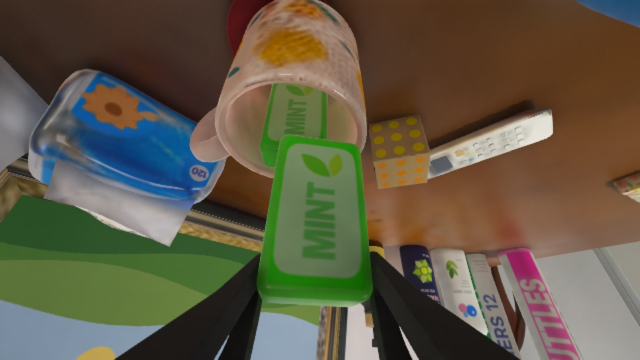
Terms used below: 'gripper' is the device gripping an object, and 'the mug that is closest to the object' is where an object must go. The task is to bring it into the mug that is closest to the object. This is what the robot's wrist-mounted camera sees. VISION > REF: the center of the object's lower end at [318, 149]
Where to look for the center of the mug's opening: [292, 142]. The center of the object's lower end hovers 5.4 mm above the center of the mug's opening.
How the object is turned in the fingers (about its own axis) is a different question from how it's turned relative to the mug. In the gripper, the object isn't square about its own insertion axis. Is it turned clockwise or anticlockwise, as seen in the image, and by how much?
clockwise, 8.8°
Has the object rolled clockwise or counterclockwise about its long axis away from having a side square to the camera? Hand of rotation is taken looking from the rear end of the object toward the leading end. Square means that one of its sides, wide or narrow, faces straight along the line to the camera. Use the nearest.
clockwise
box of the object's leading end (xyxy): [282, 131, 357, 164]
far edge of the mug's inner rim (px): [291, 179]
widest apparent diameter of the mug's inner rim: 138 px
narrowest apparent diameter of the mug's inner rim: 94 px
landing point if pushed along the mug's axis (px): [318, 142]
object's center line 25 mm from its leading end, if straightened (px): [317, 183]
